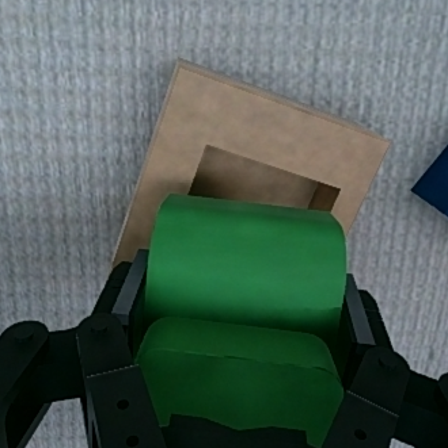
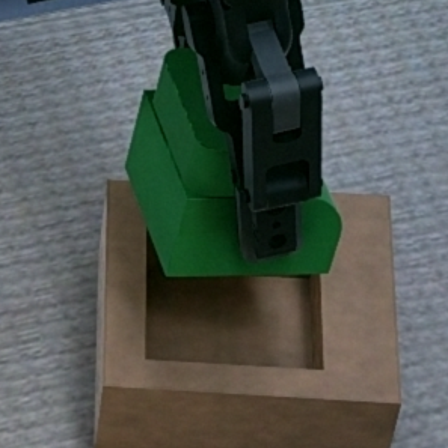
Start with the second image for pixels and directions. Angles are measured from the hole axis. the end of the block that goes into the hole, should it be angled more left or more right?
right

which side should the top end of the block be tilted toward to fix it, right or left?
left

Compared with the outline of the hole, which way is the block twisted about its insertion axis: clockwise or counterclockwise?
It's twisted counterclockwise.

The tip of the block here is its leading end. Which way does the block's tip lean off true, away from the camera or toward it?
Toward

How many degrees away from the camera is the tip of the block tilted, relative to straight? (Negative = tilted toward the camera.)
-10.9°

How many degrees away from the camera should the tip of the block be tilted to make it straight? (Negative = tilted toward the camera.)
10.9°

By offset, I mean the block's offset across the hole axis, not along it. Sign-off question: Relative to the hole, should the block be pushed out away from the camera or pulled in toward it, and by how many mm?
In toward the camera, 6 mm

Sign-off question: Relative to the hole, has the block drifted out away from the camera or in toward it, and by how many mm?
Out away from the camera, 6 mm

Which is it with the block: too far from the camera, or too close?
Too far from the camera, 6 mm.

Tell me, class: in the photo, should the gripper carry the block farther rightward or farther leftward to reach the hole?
It should carry it farther rightward.

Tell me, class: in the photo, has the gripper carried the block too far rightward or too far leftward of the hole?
It has carried it too far leftward.
